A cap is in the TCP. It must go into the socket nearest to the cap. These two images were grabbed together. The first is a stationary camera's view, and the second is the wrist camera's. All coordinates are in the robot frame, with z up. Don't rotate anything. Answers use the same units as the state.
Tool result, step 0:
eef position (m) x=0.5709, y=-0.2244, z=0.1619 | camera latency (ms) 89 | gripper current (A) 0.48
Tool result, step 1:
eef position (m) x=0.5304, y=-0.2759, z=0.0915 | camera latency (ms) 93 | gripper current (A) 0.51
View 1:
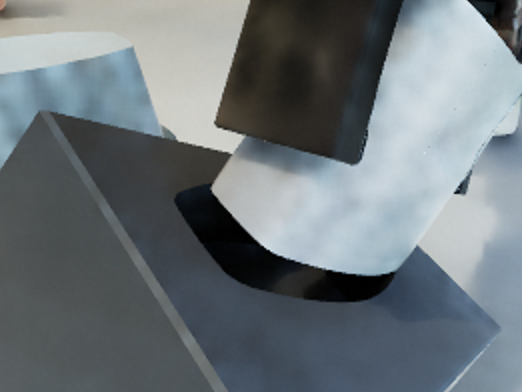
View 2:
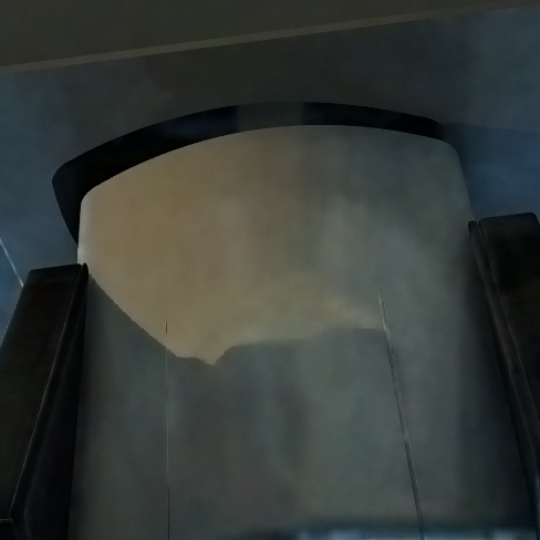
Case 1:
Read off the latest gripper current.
0.51 A
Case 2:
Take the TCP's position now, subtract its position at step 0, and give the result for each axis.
x=-0.0405, y=-0.0515, z=-0.0704
